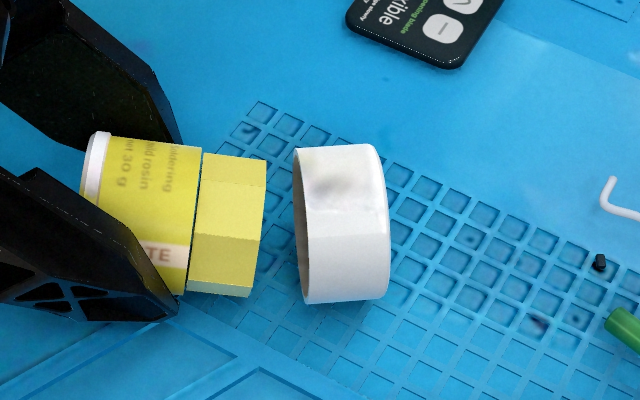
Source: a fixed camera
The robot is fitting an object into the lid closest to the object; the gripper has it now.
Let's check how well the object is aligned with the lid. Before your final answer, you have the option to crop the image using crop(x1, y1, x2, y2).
crop(80, 90, 380, 390)
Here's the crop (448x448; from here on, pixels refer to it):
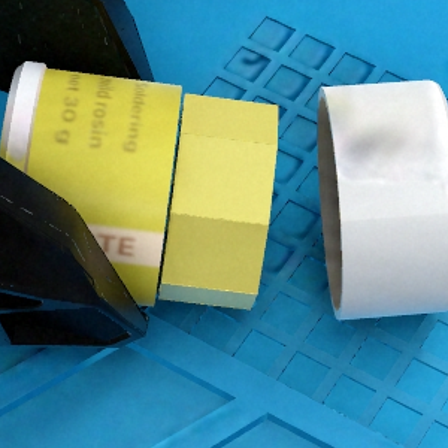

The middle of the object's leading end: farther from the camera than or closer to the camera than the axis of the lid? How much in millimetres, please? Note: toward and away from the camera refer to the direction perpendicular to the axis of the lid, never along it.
Unclear from this view: probably between 7 mm closer and 4 mm farther. I'd look again from closer, or from another side.

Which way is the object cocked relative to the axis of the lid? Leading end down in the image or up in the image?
down

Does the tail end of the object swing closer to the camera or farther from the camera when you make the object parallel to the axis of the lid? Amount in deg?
farther, 1°

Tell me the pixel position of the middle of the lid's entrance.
(329,203)

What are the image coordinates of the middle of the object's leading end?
(264,208)

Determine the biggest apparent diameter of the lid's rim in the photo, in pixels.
215 px

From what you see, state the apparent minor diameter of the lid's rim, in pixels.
18 px

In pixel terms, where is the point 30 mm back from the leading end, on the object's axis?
(60,182)

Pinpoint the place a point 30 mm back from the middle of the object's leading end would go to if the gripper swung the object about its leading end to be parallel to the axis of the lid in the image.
(59,223)

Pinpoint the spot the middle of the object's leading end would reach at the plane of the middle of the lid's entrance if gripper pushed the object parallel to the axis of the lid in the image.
(329,203)

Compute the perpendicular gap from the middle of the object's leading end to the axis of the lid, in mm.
0 mm
